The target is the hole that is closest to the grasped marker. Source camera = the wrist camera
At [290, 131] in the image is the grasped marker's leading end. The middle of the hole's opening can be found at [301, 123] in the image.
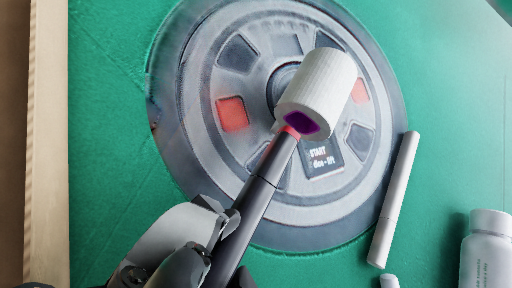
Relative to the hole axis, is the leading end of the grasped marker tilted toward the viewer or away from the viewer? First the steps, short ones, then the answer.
If it were straight, the grasped marker would be seen about 62° from end-on
It's seen about 60° from end-on
Its rear end leans 62 - 60 = 2° toward the viewer, so its leading end points away from the viewer
Answer: Away
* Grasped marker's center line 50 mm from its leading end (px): [251, 204]
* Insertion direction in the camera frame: [0.47, -0.80, 0.36]
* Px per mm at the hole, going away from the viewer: 0.8
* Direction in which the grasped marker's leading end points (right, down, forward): [0.47, -0.79, 0.40]
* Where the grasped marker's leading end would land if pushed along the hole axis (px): [296, 119]
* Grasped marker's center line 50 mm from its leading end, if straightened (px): [250, 204]
